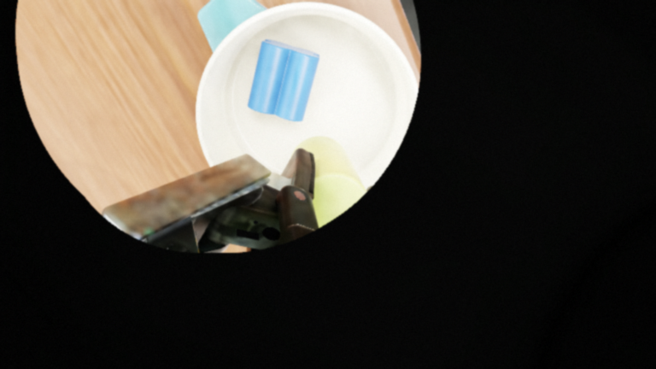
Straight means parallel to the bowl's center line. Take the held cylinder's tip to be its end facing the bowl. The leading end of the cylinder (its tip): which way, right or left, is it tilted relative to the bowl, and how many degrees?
Left, 5°
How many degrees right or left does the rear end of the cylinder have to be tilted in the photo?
5° left.
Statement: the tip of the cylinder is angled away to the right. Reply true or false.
false
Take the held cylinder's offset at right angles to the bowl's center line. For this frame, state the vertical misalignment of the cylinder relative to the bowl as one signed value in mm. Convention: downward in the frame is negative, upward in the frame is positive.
-14.4 mm
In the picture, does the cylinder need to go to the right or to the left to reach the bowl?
It needs to go to the left.
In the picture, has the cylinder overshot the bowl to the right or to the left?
It has overshot to the right.
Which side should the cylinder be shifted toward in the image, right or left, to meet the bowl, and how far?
Left, 5.4 mm
